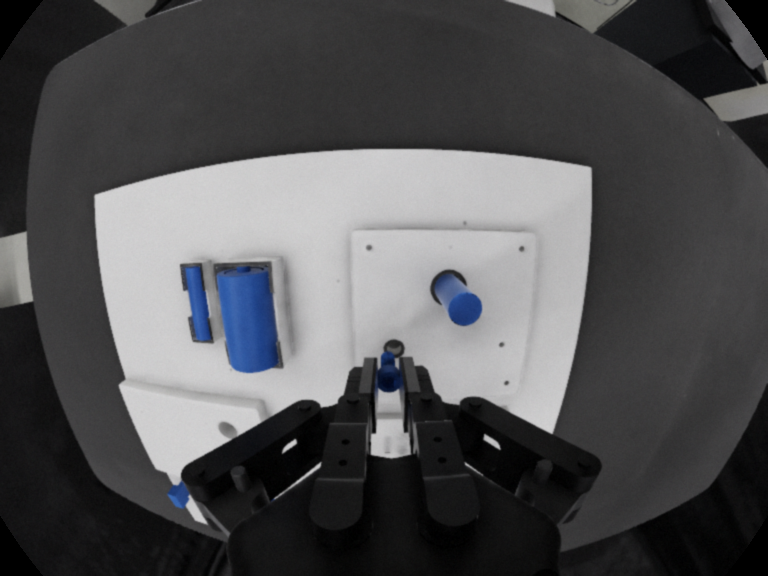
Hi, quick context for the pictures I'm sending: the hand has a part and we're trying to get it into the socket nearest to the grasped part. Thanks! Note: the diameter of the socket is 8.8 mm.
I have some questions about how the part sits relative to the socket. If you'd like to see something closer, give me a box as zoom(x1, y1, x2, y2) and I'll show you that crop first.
zoom(340, 320, 440, 420)
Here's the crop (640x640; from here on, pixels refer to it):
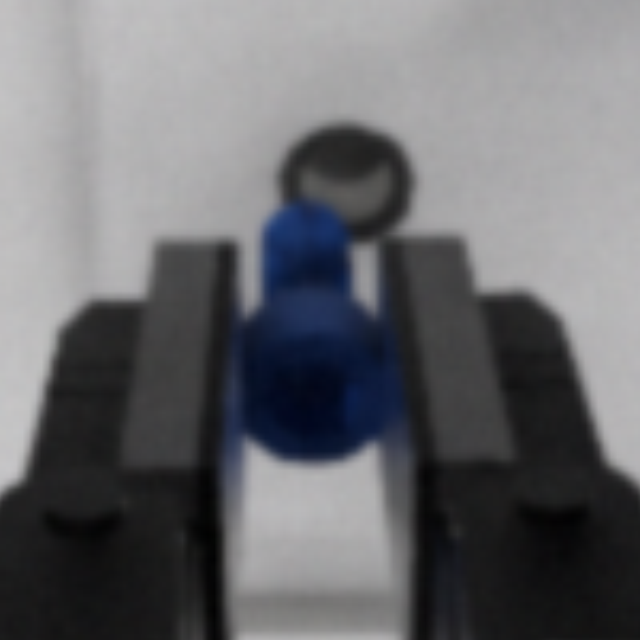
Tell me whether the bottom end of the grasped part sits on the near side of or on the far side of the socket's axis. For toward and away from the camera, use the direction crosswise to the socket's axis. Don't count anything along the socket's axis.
Far side
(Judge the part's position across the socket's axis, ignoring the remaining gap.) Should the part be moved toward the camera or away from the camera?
toward the camera
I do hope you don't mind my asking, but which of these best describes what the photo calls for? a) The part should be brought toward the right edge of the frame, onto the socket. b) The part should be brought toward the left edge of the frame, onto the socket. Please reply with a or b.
a
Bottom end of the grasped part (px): (305,240)
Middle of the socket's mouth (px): (346,185)
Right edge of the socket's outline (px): (393,183)
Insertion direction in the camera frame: [0.01, -0.23, 0.97]
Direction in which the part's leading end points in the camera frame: [0.00, -0.24, 0.97]
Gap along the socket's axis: 7.4 mm
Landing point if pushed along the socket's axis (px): (305,205)
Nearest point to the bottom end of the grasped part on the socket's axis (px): (348,219)
